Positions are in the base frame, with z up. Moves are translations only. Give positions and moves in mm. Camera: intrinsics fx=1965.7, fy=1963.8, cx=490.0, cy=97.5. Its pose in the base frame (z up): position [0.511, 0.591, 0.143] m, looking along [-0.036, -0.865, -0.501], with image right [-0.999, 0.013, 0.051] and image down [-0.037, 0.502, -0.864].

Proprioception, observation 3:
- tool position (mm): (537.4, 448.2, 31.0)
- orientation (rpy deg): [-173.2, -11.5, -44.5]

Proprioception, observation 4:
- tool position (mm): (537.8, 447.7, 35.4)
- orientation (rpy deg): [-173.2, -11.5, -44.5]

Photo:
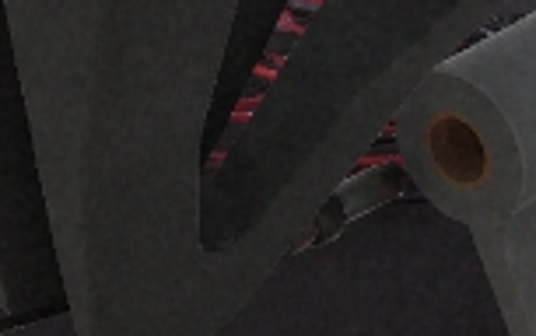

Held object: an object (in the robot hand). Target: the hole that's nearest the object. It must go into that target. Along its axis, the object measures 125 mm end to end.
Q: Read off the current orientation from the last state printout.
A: [-173.2, -11.5, -44.5]

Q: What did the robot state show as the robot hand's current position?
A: (537.8, 447.7, 35.4)
